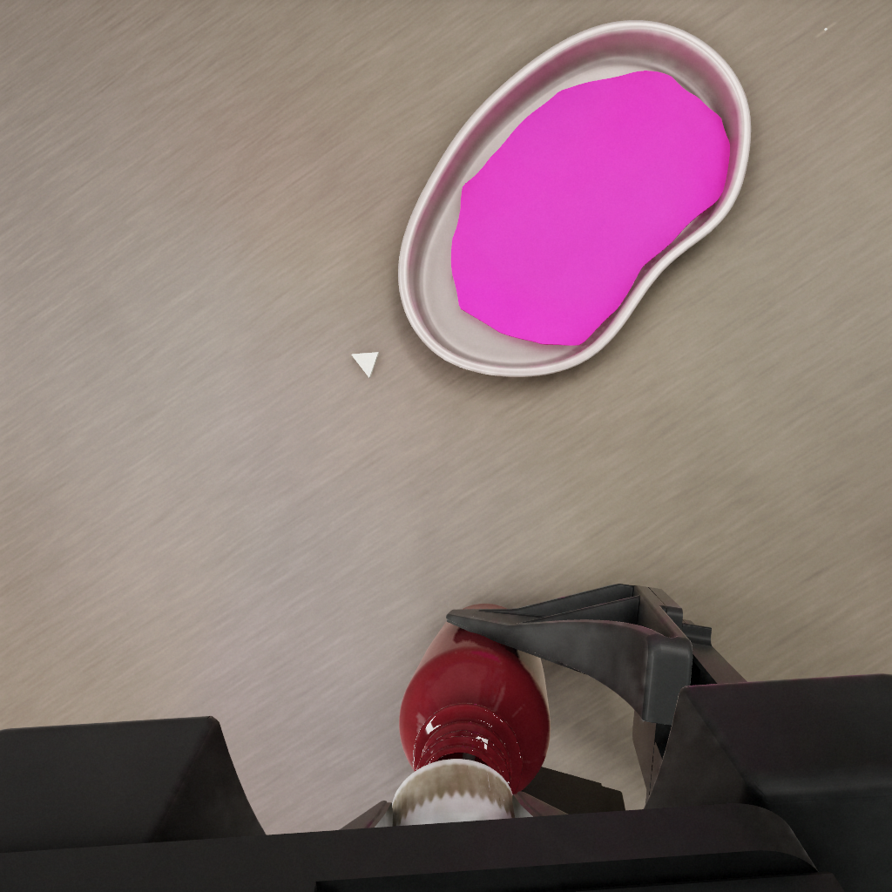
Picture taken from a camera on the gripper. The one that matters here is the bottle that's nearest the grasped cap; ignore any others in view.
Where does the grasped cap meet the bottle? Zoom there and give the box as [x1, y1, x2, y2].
[290, 632, 550, 892]
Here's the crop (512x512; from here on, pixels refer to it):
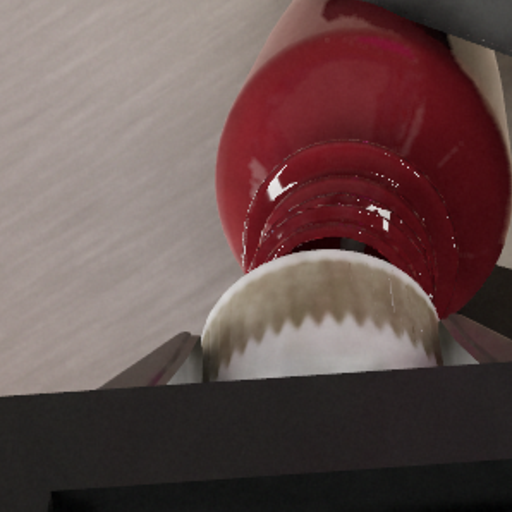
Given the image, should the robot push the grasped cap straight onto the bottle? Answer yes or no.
No. Tilt the grasped cap's back end 13 deg to the left and 17 deg toward the viewer, pivoting on its leading end. Shift the grasped cap 1.2 mm to the right and 4.3 mm away from the viewer. Then guide it straight on.
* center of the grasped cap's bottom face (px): (321, 349)
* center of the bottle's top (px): (337, 317)
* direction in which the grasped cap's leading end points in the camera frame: [-0.06, -0.25, 0.97]
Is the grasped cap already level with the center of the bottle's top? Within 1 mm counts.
no
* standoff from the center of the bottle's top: 17.3 mm
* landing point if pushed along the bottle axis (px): (334, 283)
